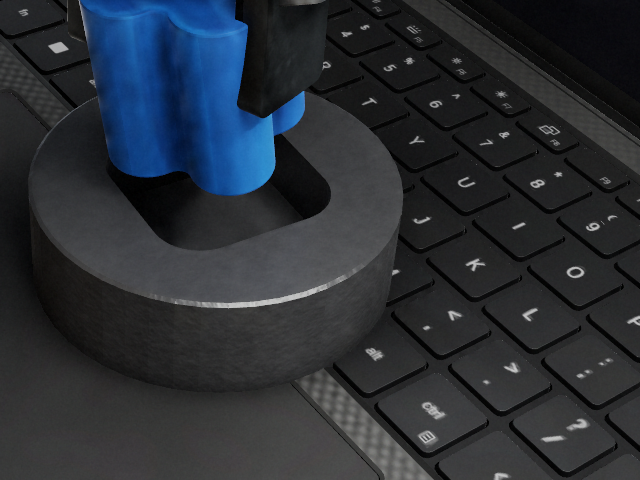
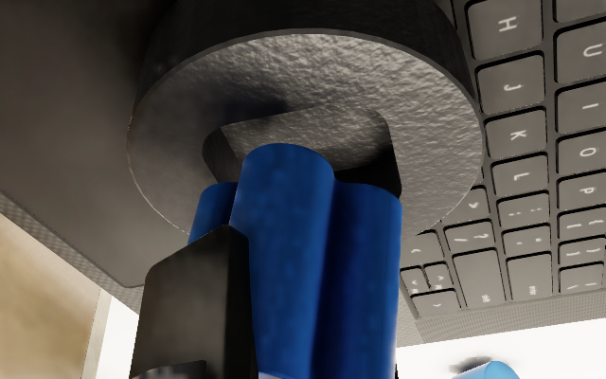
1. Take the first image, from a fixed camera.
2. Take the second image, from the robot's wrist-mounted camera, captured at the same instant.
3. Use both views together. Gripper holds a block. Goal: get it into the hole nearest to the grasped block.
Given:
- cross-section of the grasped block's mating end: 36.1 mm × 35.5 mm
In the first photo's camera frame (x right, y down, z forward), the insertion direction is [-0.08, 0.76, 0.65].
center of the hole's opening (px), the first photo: [218, 177]
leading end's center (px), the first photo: [208, 128]
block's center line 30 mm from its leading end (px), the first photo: [195, 14]
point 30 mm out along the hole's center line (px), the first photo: [223, 59]
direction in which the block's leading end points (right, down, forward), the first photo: [0.03, 0.68, 0.73]
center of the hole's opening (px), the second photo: [306, 174]
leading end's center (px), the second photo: [298, 205]
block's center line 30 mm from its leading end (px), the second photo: [277, 344]
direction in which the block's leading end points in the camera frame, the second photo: [0.12, -0.83, 0.54]
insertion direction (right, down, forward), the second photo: [-0.01, -0.80, 0.61]
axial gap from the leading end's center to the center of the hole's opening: 10.9 mm
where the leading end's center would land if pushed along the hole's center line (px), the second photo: [298, 165]
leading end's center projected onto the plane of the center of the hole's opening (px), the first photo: [206, 169]
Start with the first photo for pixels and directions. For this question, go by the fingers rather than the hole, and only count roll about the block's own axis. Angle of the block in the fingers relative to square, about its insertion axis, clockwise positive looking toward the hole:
-14°
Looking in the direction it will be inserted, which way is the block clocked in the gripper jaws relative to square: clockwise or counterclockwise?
Counterclockwise
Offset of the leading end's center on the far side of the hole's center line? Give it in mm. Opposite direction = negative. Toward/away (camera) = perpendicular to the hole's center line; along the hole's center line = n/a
2.5
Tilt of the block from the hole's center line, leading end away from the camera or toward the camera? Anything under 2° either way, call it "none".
away
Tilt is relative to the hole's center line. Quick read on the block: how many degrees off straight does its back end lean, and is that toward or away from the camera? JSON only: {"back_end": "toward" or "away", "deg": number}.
{"back_end": "toward", "deg": 6}
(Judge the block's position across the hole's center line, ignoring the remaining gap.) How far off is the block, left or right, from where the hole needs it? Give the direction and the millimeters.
2.6 mm left
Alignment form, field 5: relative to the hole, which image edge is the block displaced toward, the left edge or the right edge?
Left edge
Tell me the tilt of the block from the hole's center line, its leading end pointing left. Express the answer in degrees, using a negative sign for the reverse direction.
-7
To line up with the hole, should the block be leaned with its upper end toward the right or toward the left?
Its upper end should be leaned toward the right.
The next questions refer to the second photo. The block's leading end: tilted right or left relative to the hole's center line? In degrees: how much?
right, 8°
